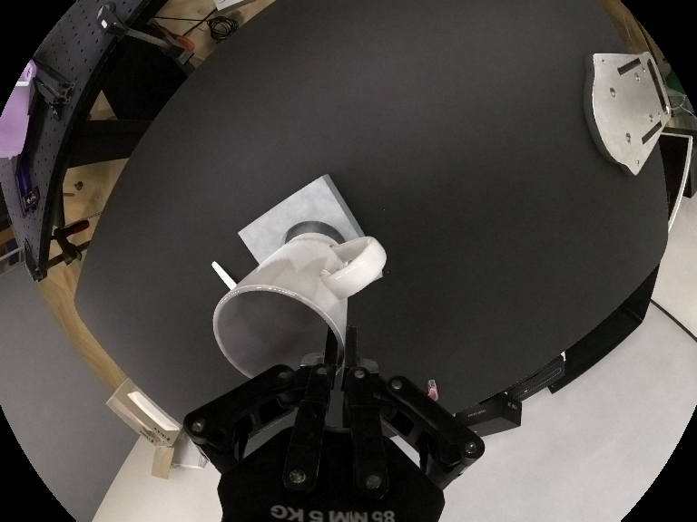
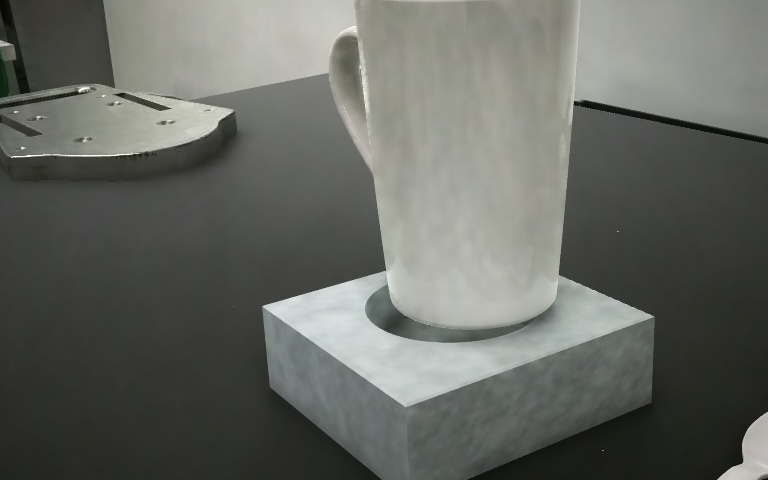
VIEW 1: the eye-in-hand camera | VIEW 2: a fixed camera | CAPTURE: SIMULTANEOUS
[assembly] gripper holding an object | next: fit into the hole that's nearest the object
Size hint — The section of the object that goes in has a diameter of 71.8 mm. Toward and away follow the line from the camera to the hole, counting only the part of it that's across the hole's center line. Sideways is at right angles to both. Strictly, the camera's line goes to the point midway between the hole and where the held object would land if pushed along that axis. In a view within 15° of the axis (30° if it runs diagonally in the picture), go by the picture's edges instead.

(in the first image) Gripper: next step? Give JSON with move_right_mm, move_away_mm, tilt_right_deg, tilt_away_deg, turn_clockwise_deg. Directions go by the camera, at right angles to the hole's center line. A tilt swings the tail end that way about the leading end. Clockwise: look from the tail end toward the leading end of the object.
{"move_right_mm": -4.8, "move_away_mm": -7.0, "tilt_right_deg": 1, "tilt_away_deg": 0, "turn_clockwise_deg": 0}
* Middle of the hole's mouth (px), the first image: (313, 255)
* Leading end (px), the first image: (314, 264)
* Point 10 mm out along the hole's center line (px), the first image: (311, 259)
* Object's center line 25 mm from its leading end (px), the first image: (309, 274)
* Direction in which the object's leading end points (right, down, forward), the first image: [0.08, -0.38, 0.92]
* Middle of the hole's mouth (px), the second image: (452, 304)
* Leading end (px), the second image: (472, 294)
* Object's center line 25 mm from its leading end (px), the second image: (471, 238)
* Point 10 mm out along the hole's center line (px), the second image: (452, 281)
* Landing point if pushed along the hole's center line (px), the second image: (472, 301)
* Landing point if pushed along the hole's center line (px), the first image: (314, 263)
